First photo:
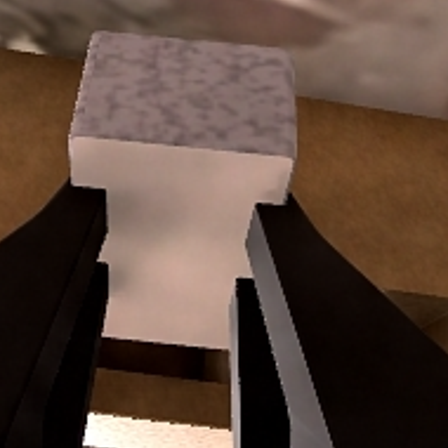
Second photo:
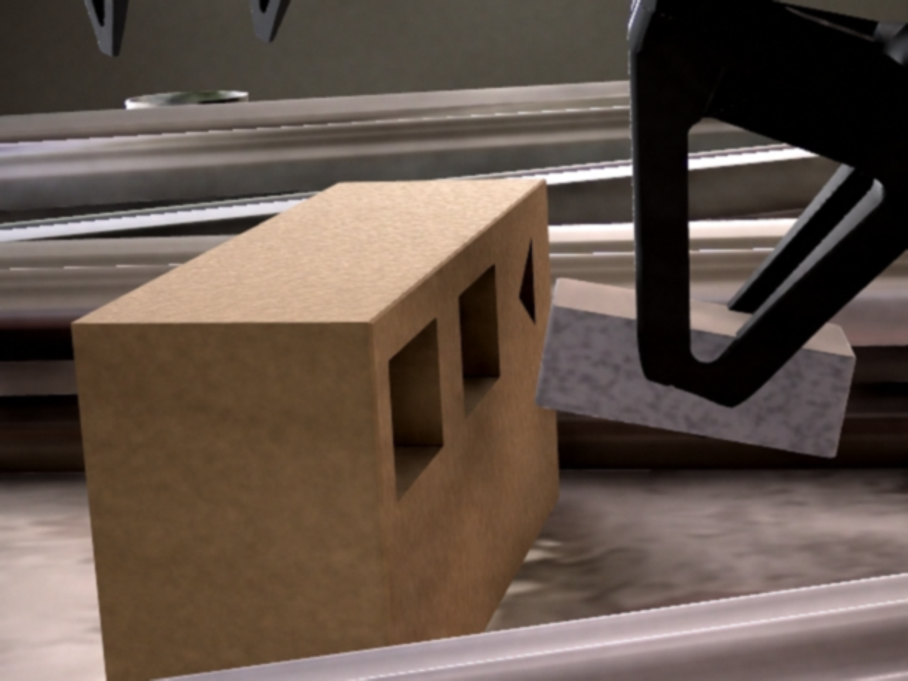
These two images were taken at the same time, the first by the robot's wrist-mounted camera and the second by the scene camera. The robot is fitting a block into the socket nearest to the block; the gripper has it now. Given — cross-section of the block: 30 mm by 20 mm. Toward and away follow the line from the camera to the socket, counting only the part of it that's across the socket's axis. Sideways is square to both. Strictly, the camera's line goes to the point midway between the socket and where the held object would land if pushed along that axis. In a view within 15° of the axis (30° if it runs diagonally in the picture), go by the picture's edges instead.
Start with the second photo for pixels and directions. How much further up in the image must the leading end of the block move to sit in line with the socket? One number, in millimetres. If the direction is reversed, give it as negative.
0.2

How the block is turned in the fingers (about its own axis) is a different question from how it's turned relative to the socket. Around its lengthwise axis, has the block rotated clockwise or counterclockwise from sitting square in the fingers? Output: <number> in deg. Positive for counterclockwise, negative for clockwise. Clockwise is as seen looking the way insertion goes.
-1

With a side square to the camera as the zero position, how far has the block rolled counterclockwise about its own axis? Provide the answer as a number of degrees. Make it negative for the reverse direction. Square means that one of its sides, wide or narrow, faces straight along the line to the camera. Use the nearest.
13

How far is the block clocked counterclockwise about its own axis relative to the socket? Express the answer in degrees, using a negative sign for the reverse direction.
-1

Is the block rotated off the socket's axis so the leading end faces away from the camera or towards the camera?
towards

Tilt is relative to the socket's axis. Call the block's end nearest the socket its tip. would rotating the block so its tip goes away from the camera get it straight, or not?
yes

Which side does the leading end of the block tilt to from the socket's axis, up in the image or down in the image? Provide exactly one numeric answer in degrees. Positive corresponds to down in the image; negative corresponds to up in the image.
-10
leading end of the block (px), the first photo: (167, 294)
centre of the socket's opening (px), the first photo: (156, 313)
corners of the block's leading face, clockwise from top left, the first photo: (97, 242), (246, 257), (244, 352), (81, 335)
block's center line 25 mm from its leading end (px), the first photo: (174, 222)
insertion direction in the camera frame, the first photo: [-0.16, 0.50, 0.85]
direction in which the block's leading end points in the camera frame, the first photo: [-0.05, 0.68, 0.73]
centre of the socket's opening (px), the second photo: (480, 338)
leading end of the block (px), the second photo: (545, 339)
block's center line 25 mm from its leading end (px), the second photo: (671, 361)
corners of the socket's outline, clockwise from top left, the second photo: (458, 296), (494, 262), (500, 376), (464, 420)
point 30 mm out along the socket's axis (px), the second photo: (630, 338)
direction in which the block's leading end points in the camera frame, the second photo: [-0.98, -0.17, 0.06]
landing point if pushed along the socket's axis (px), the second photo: (480, 339)
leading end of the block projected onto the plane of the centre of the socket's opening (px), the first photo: (157, 312)

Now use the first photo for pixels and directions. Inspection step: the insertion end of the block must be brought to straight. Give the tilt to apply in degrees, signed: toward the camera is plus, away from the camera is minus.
-8°
